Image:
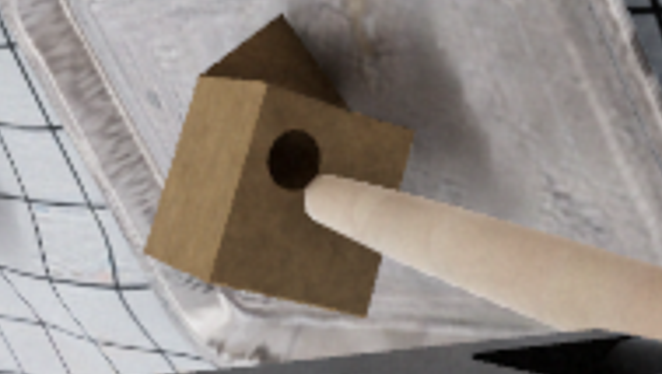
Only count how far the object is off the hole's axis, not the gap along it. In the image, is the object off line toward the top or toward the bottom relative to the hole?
Toward the bottom
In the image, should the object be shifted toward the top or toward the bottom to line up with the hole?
Toward the top
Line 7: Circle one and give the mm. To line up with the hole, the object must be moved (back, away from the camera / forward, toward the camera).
Forward, toward the camera, 3.3 mm
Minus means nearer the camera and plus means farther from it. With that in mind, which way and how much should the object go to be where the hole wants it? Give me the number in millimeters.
-3.3 mm
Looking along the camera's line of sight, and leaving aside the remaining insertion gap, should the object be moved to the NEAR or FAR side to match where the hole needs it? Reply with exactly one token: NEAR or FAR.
NEAR
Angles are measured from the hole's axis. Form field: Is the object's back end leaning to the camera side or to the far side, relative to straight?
The back end leans 6° to the camera side.
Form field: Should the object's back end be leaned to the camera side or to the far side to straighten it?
The back end should be leaned 6° to the far side.
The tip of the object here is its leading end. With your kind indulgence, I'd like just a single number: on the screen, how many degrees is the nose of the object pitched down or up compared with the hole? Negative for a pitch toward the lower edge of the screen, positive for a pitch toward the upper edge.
+2°
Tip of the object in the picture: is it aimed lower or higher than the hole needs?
higher
